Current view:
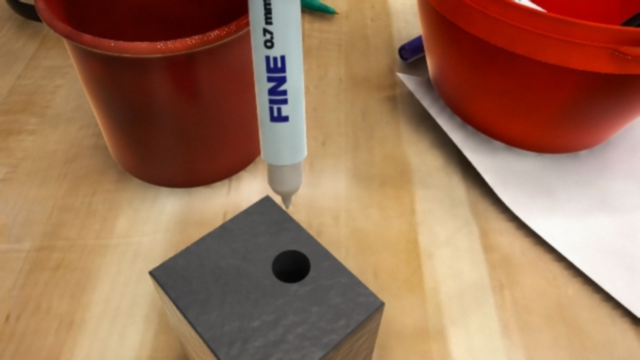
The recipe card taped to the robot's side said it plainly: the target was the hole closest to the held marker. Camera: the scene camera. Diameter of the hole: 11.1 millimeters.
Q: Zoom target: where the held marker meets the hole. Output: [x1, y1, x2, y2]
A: [160, 70, 450, 360]
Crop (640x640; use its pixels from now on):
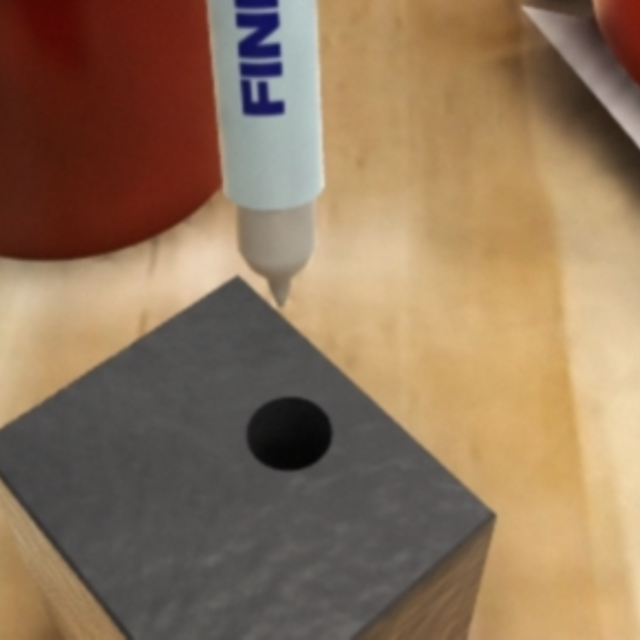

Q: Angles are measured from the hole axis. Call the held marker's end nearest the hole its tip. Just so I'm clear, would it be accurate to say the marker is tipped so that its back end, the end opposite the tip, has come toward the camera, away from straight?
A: No

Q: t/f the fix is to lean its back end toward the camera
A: true

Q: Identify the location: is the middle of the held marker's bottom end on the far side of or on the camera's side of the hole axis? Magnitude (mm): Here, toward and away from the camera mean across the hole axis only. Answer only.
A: 0 mm
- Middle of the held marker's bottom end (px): (281, 305)
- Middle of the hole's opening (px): (289, 433)
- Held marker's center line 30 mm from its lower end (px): (264, 48)
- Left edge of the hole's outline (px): (246, 435)
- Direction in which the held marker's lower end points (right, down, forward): [0.02, 0.87, 0.50]
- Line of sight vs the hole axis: 32°
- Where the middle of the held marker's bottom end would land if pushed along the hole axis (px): (286, 434)
